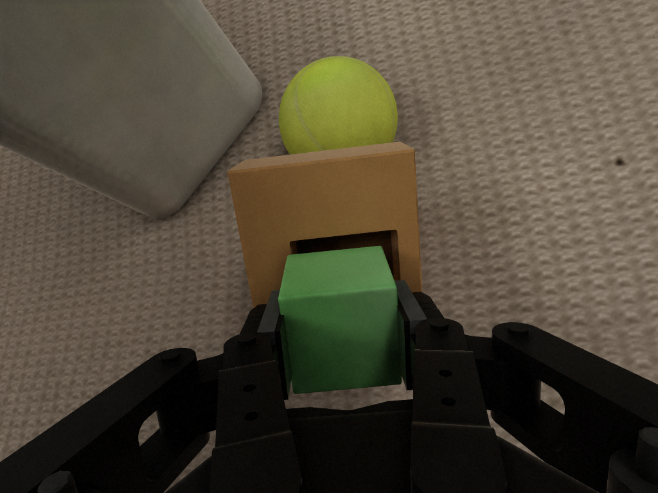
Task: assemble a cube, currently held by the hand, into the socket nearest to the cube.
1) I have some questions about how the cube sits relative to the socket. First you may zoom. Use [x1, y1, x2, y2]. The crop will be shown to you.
[190, 140, 440, 390]
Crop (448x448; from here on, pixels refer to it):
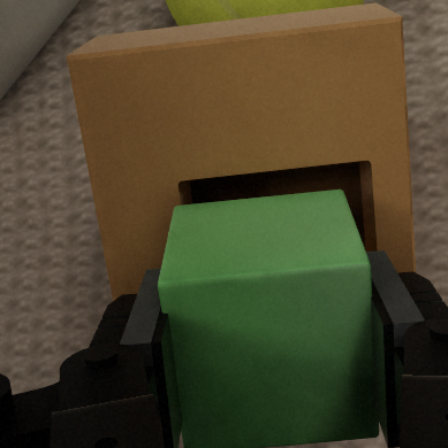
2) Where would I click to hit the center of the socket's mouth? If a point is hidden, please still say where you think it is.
(283, 259)
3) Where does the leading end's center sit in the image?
(266, 272)
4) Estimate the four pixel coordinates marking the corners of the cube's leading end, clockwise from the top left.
(173, 204), (343, 187), (352, 335), (194, 350)
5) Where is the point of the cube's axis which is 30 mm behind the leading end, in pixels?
(271, 346)
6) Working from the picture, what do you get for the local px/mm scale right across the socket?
4.6
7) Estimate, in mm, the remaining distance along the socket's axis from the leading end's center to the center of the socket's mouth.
1.4 mm
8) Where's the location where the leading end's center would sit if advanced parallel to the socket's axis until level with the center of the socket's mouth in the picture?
(266, 269)
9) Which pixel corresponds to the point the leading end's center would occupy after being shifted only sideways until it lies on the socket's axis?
(283, 262)
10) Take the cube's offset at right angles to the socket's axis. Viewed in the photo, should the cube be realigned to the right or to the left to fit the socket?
Right
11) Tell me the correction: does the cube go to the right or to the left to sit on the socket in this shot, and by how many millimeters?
To the right, 4.0 millimeters
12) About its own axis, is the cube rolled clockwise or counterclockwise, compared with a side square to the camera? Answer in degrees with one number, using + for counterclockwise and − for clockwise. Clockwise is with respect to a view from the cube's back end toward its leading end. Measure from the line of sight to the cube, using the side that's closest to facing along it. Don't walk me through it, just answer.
+1
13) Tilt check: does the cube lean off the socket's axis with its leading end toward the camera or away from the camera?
toward
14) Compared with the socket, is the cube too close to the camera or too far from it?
Too far
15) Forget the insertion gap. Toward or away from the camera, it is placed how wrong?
Too far away from the camera
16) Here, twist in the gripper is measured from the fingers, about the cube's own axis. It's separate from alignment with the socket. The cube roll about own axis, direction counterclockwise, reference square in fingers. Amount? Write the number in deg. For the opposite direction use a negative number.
+1
